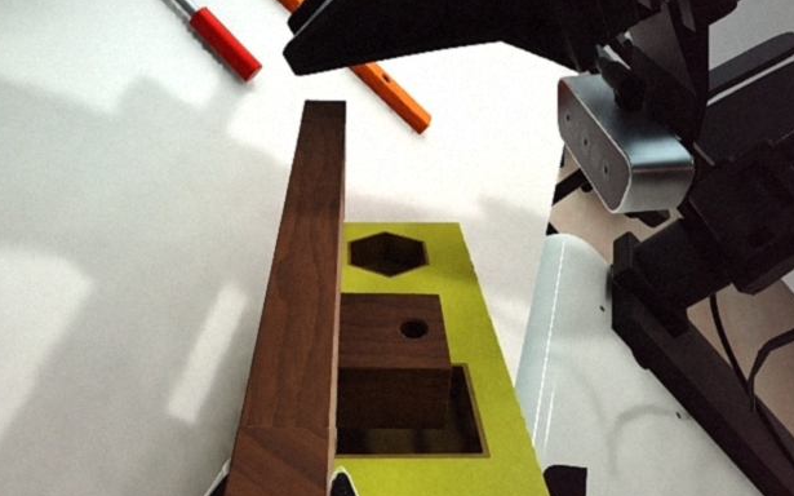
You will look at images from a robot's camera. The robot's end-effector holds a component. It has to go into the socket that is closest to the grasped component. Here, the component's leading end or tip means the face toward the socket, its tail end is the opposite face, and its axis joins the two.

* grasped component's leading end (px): (377,386)
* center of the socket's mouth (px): (404,406)
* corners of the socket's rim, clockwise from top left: (336,366), (462,366), (483,453), (335,454)
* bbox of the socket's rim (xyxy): [335, 366, 483, 454]
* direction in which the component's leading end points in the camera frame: [-0.02, 0.86, 0.52]
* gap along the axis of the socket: 3 mm
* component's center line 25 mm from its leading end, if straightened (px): (379,307)
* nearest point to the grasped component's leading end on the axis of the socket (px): (404,397)
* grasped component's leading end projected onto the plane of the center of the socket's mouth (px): (377,395)

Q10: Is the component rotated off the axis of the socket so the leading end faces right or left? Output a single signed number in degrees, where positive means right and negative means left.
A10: -1

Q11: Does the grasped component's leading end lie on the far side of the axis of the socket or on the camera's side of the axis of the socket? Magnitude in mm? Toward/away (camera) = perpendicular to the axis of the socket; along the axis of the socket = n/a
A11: 3 mm to the far side

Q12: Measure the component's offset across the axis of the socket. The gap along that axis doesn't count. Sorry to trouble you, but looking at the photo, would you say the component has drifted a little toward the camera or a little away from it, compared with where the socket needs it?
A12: away

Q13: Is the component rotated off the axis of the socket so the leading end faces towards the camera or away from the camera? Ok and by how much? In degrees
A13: 3° away

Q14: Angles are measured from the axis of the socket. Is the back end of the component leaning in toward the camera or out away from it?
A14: toward

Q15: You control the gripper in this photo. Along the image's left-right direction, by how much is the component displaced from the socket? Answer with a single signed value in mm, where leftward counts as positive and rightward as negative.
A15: +7 mm

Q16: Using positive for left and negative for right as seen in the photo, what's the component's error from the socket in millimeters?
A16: +7 mm
